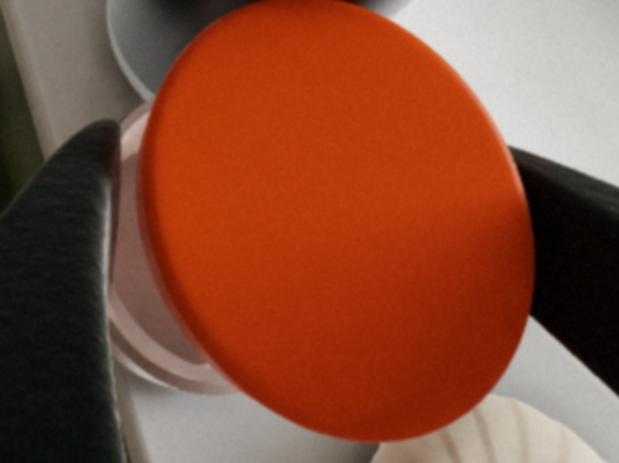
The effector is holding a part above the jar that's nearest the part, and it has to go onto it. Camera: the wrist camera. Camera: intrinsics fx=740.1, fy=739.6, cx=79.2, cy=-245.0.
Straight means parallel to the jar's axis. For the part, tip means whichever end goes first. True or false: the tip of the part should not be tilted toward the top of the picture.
True
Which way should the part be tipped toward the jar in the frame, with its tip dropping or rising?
dropping
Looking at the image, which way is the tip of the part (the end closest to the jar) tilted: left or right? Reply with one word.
right
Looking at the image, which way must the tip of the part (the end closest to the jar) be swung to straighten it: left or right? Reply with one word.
left
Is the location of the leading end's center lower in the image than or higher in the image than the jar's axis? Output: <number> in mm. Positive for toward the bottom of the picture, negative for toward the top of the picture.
1.2
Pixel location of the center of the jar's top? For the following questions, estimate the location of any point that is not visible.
(213, 219)
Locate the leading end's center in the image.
(305, 197)
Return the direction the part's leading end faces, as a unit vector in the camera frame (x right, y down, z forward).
[0.00, 0.59, 0.81]
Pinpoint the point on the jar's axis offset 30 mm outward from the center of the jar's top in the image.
(246, 195)
